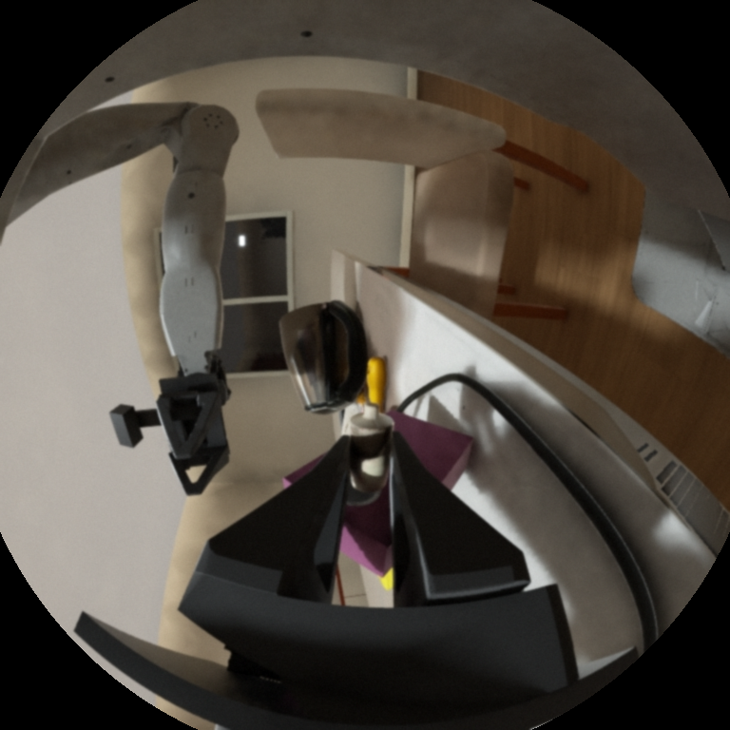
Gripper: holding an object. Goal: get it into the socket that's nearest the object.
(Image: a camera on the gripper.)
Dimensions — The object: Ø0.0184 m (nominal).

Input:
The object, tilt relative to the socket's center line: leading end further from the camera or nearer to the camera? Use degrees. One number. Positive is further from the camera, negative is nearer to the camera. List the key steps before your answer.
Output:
Leading end at [368, 483]
30 mm back along its center line: [371, 424]
If it were straight, that would be at [370, 428]
The difference has a component of 4.5 px further from the camera
At about 1.3 px/mm, that's 4.5 / 1.3 = 3.5 mm
Its back end leans asin(3.5 / 30) = 7° that way, so its leading end points nearer to the camera
Answer: -7
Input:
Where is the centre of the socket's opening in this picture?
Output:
[356, 487]
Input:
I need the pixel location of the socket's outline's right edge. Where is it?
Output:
[377, 487]
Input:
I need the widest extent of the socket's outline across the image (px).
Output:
42
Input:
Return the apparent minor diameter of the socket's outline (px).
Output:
28
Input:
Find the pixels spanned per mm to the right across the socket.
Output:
2.2
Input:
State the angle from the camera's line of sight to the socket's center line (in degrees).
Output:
45
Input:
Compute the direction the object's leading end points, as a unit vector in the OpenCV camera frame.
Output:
[-0.03, 0.98, 0.22]
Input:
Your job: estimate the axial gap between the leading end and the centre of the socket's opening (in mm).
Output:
3.5
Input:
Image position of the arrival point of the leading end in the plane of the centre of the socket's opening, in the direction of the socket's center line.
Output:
[368, 488]
